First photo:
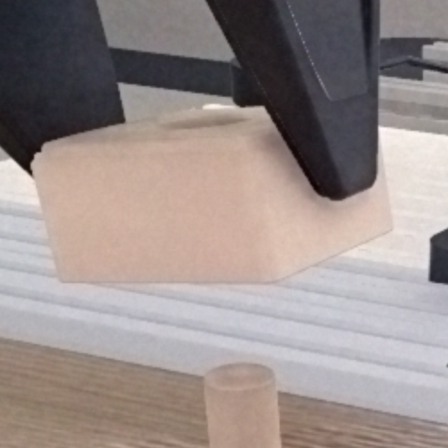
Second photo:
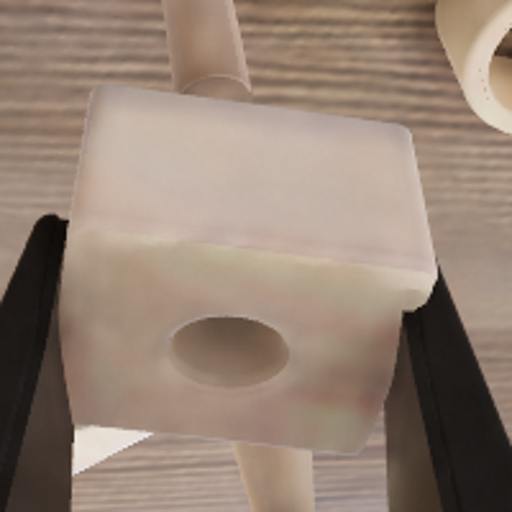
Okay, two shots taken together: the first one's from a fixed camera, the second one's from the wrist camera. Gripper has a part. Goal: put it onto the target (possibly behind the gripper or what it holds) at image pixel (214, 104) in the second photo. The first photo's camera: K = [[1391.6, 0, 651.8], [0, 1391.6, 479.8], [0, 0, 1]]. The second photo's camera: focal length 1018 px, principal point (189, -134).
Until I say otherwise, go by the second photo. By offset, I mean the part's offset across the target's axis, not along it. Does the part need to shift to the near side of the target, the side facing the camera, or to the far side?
far

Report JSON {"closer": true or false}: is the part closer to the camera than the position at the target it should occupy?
{"closer": true}

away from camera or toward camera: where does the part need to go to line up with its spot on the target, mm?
away from camera, 2 mm

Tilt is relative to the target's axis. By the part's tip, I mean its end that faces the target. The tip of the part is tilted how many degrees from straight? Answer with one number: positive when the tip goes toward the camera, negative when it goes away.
-3.7°

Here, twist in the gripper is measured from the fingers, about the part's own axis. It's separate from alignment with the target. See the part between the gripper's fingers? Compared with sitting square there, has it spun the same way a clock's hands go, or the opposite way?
It has spun the same way as a clock's hands, by 9.8°.

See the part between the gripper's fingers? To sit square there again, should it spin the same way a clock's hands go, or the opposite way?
It should spin the opposite way to a clock's hands, by 9.8°.

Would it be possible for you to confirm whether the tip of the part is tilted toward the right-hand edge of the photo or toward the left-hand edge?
It is tilted toward the right-hand edge.
